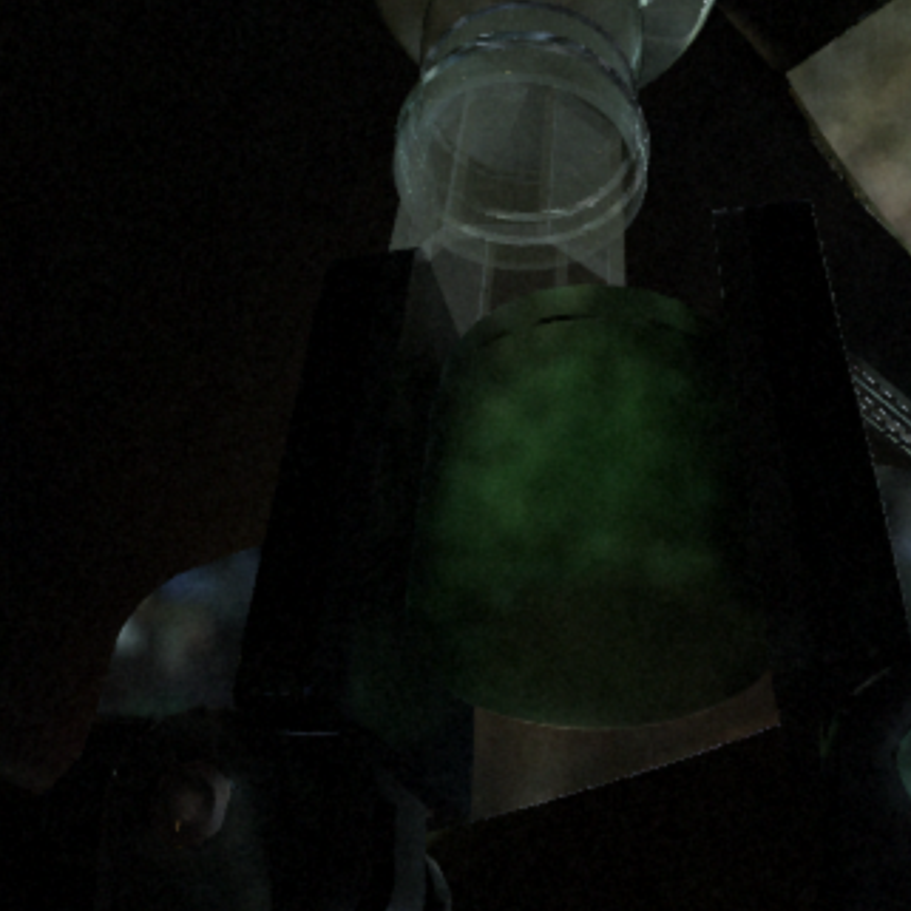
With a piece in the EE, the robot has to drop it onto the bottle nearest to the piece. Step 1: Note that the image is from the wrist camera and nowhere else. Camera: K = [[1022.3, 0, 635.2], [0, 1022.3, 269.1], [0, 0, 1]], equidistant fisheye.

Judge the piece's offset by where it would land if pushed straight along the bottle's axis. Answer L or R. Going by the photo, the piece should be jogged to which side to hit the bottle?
L
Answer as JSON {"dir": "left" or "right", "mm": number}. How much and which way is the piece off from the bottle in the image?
{"dir": "right", "mm": 7.4}
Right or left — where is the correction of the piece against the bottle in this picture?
Left
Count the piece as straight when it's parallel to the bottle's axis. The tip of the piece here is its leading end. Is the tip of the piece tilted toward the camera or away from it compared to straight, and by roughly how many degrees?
Away from the camera, 4°
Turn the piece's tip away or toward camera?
toward
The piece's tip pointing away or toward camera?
away
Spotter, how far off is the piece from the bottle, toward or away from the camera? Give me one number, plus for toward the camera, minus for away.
-3.2 mm
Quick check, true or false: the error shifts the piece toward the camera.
False
